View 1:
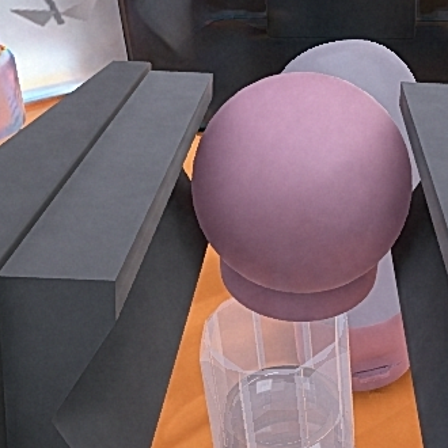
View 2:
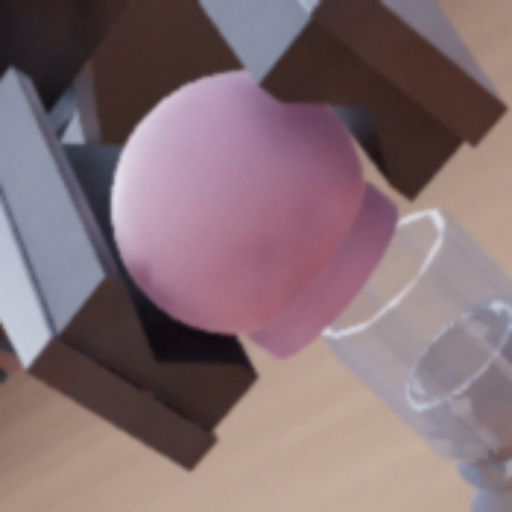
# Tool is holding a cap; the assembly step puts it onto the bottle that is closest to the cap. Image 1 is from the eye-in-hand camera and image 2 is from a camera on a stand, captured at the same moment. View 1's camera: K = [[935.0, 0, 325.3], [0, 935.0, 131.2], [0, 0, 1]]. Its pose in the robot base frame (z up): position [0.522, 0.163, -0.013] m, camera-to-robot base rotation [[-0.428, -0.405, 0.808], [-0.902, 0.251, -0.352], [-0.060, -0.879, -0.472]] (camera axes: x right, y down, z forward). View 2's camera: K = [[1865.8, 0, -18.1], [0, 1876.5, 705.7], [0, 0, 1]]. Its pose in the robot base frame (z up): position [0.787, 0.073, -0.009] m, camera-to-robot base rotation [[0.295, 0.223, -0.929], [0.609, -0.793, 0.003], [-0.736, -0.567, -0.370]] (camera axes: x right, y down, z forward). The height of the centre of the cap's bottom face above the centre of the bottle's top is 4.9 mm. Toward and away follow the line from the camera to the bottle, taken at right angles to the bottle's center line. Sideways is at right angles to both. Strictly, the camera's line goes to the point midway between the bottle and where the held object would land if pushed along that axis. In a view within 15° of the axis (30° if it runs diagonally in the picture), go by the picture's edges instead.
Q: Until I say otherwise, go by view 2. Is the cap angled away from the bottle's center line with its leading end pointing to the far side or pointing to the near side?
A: near side
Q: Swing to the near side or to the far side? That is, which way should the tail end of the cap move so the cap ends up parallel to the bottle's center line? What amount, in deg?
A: near side, 5°
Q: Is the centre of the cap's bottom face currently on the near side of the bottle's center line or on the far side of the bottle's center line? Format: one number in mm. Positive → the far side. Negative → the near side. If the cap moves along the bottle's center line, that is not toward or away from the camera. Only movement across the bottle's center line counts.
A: -4.7
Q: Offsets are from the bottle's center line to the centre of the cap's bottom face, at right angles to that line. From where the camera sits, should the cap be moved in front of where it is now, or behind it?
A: behind
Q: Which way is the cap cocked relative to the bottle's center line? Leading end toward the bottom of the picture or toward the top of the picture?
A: up
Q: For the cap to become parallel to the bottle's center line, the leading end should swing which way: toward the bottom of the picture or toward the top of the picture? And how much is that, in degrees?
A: down, 6°
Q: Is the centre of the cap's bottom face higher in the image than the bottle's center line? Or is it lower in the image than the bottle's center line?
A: lower
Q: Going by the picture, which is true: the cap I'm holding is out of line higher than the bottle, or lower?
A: lower
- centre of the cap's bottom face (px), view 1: [298, 267]
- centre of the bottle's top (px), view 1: [273, 326]
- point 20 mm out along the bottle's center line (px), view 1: [258, 185]
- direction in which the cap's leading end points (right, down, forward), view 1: [-0.05, 0.84, 0.54]
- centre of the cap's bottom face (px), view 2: [334, 282]
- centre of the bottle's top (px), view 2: [381, 273]
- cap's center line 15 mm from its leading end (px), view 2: [222, 193]
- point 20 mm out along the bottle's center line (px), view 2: [251, 144]
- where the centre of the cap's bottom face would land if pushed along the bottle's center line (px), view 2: [366, 313]
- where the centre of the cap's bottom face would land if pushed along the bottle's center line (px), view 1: [301, 298]
